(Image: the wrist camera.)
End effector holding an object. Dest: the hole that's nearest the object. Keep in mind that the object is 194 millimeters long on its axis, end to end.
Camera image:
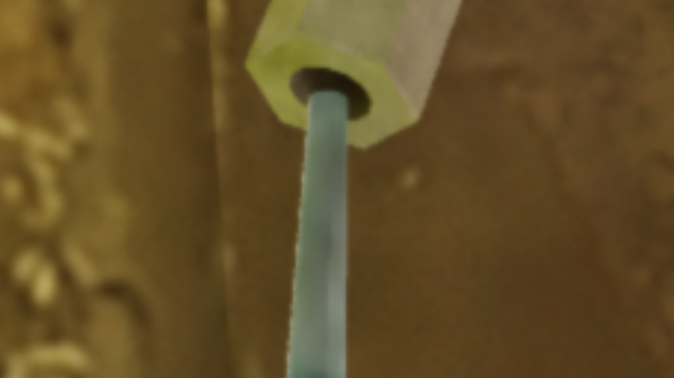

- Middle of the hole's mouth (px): (330, 94)
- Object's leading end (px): (328, 100)
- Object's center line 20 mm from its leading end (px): (319, 296)
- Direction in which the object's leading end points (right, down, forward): [0.02, -0.87, 0.49]
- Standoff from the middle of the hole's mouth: 2.1 mm
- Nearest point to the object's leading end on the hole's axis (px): (323, 111)
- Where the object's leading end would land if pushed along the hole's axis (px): (334, 82)
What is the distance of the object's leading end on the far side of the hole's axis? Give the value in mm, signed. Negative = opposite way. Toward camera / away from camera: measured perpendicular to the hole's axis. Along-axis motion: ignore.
-2.1
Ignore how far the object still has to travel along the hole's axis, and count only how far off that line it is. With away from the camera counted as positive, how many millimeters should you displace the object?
2.1 mm
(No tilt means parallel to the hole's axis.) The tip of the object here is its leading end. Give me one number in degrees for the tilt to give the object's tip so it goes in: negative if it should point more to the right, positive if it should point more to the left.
-16.2°
